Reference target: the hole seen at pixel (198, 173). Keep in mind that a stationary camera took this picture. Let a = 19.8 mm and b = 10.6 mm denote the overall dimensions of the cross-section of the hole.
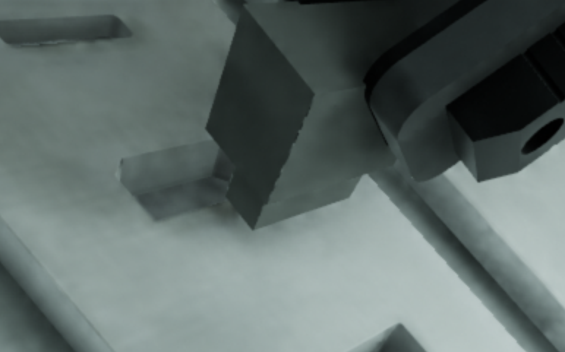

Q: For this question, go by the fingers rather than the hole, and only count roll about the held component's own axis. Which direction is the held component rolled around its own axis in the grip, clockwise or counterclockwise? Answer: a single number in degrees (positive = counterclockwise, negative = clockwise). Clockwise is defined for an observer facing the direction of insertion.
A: 0
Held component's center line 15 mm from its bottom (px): (323, 114)
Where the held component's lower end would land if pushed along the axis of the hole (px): (274, 223)
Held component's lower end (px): (287, 191)
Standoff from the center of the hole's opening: 7.0 mm
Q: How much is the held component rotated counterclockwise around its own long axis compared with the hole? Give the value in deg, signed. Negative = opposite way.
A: 0
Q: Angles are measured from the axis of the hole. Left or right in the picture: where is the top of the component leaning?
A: Right
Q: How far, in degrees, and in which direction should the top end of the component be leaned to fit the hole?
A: 2° to the left
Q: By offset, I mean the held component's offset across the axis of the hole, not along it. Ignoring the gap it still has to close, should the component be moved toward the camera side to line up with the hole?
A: No
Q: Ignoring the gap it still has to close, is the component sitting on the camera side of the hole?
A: Yes
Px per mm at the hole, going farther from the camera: 5.0
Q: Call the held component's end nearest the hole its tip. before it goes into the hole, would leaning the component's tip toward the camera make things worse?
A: no
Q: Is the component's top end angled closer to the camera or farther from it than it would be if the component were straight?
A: It's angled closer to the camera.
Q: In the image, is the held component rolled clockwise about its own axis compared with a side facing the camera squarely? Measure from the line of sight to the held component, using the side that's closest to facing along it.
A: Yes
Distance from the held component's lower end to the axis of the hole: 12.0 mm
